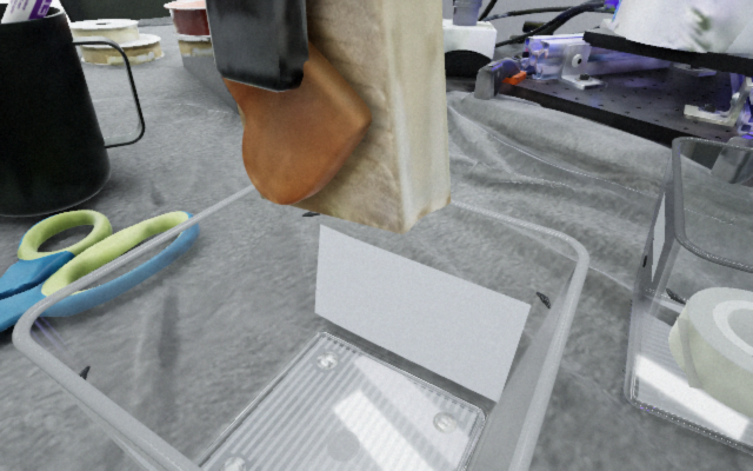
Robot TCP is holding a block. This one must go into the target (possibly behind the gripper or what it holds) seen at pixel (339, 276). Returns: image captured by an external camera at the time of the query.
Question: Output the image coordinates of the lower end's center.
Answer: [348, 201]

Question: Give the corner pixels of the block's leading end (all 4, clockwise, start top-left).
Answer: [259, 199], [311, 177], [452, 203], [403, 236]

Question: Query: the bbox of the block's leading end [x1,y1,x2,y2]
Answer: [259, 177, 452, 236]

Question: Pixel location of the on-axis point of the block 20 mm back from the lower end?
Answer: [336, 123]

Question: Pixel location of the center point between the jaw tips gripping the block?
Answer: [314, 67]

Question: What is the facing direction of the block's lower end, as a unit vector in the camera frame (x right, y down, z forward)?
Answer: [0.11, 0.89, 0.43]

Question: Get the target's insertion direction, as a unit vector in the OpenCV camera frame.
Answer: [-0.03, 0.82, 0.57]

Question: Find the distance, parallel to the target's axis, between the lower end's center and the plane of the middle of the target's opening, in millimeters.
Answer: 10.0 mm

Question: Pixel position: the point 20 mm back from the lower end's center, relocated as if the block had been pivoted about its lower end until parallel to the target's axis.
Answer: [348, 126]

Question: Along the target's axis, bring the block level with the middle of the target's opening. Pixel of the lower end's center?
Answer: [348, 233]

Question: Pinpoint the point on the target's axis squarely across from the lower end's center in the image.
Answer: [338, 242]

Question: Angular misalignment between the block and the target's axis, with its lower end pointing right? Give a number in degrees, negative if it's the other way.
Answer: 8

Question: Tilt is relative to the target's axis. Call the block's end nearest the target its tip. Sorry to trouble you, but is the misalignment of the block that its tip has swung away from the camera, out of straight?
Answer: No

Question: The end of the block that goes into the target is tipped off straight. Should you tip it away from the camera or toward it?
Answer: away

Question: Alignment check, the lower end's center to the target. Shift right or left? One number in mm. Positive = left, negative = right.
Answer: 2.5

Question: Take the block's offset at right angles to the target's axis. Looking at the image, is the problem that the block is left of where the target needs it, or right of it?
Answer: It's right of it.

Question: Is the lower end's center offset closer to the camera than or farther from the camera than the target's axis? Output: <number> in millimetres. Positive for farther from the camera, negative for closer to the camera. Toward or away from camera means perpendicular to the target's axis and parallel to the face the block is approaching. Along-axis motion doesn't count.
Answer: 18.2

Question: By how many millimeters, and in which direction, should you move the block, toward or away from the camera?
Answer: 18.2 mm toward the camera

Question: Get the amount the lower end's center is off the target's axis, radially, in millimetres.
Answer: 18.4
